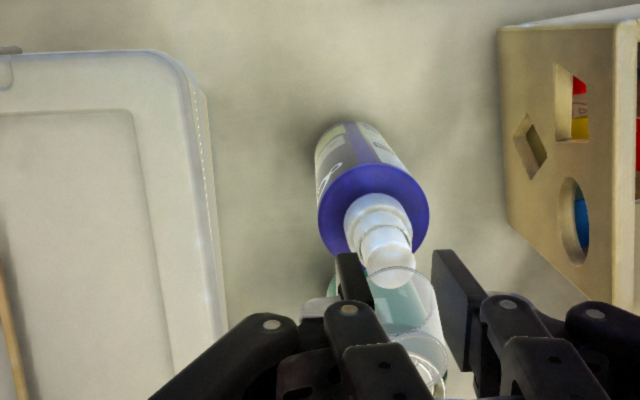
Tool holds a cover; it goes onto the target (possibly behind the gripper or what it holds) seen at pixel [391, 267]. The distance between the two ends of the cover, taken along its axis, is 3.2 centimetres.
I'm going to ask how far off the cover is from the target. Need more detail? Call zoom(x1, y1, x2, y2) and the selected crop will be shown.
zoom(300, 210, 470, 380)
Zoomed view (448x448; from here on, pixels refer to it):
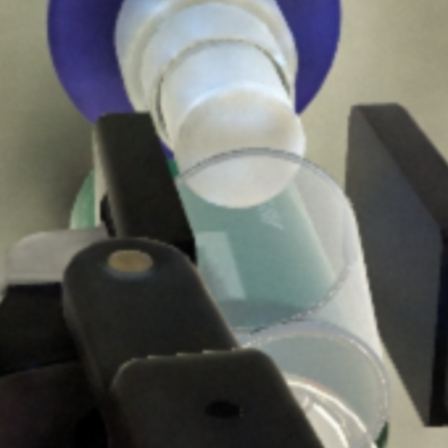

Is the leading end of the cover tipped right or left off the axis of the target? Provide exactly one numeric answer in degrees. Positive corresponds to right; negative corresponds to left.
+1.1

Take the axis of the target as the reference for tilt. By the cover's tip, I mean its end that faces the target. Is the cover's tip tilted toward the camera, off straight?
Yes.

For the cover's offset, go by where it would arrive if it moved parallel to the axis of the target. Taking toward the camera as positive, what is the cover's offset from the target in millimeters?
-2 mm

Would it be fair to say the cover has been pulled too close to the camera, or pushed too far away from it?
pushed
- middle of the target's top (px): (240, 150)
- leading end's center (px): (250, 241)
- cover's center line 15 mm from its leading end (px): (270, 312)
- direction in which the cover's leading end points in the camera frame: [-0.02, -0.34, 0.94]
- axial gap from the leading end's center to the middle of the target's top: 20 mm
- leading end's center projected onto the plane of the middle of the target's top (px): (226, 171)
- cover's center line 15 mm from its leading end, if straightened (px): (271, 305)
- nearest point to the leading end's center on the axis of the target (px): (265, 218)
